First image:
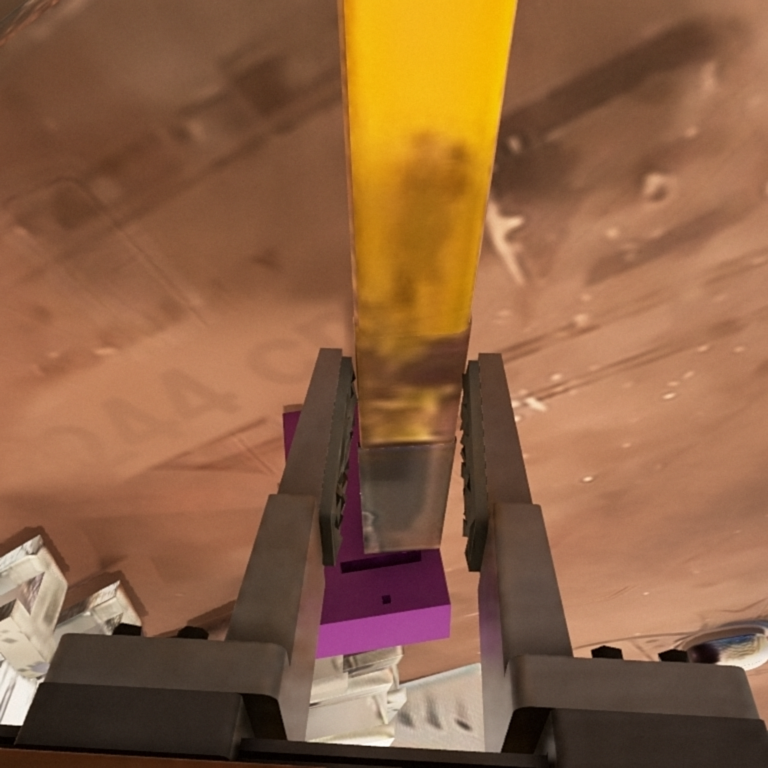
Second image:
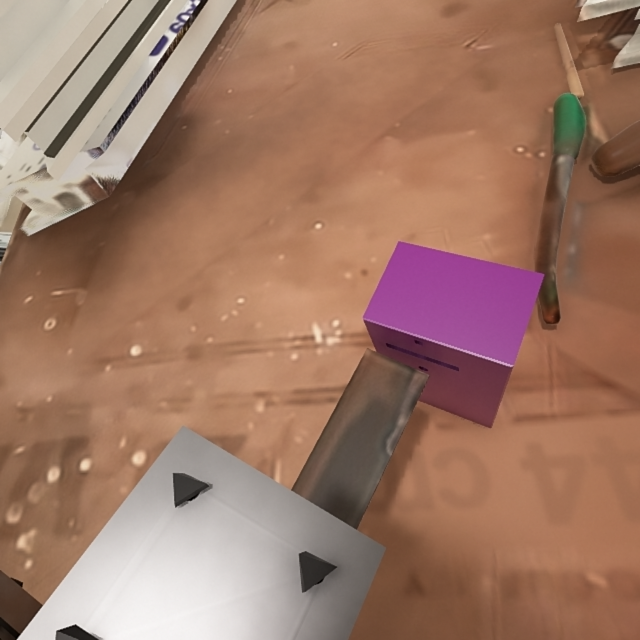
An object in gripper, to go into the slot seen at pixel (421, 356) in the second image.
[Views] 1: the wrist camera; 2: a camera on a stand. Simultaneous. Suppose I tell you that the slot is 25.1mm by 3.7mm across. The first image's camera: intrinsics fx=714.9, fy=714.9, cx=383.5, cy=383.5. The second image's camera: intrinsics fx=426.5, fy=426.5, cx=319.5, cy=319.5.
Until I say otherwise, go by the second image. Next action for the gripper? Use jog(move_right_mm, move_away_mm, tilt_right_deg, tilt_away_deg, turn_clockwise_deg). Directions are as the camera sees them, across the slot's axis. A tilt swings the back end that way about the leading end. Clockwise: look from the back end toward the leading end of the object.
jog(6.5, -2.9, 3, 1, -4)
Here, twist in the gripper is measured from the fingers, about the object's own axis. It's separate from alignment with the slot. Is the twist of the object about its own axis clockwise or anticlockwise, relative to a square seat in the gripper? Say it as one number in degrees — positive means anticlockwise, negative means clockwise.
+7.4
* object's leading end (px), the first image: (402, 548)
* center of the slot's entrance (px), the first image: (380, 561)
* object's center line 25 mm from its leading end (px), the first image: (403, 512)
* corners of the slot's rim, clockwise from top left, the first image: (339, 562), (420, 549), (422, 561), (340, 573)
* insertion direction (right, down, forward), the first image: [0.06, 0.60, 0.80]
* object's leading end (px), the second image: (397, 361)
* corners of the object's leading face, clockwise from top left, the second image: (367, 347), (429, 374), (428, 376), (368, 349)
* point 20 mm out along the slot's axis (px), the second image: (398, 412)
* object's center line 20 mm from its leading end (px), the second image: (371, 414)
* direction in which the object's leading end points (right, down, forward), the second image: [0.48, -0.82, 0.30]
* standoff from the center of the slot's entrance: 4 mm
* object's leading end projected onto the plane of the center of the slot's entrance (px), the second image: (401, 351)
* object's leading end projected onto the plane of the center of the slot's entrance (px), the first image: (402, 554)
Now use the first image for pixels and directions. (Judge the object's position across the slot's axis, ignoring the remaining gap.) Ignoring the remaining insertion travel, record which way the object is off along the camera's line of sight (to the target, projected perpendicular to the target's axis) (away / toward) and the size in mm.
Away, 2 mm
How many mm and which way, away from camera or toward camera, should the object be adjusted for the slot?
2 mm toward the camera.
